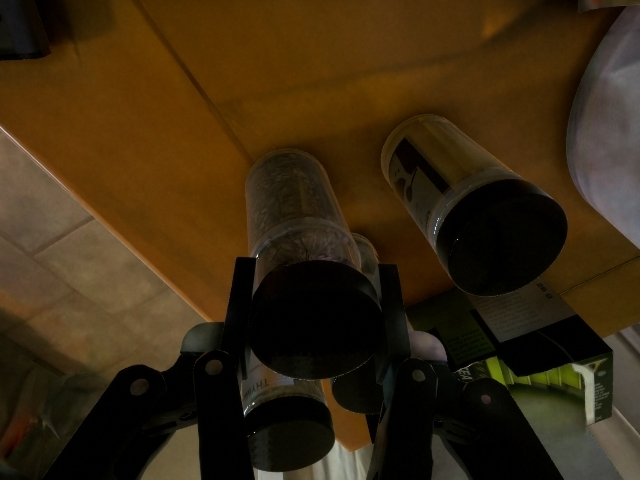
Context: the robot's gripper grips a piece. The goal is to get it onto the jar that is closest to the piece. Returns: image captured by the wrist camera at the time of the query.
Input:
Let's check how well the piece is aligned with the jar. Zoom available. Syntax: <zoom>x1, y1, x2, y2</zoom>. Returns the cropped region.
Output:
<zoom>180, 230, 410, 460</zoom>
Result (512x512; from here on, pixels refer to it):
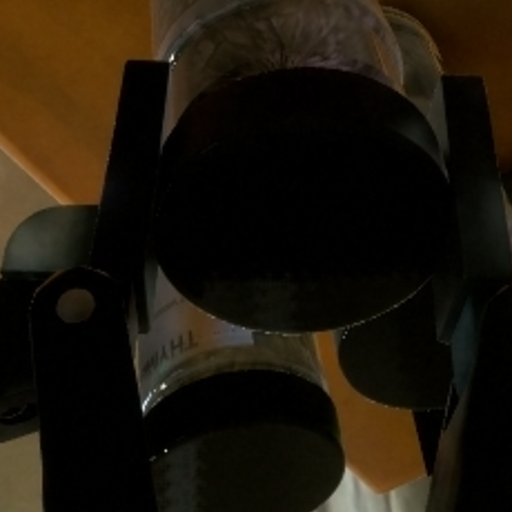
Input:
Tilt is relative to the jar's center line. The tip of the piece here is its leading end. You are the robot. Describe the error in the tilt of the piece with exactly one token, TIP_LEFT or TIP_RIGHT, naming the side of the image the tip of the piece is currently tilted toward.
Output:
TIP_RIGHT
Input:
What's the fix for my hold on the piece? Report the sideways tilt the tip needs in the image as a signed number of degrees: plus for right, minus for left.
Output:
-5°
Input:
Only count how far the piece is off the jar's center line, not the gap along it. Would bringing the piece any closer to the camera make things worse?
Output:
No
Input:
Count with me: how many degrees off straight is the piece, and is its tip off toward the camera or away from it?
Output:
2 degrees, away from the camera.
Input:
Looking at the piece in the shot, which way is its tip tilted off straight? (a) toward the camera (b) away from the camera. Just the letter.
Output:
b
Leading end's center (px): (300, 181)
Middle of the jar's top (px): (282, 98)
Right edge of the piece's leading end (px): (441, 156)
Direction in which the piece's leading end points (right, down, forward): [-0.08, -0.55, 0.83]
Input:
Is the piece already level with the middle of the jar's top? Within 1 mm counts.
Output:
No
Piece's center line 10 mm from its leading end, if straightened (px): (310, 227)
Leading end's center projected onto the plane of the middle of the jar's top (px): (283, 108)
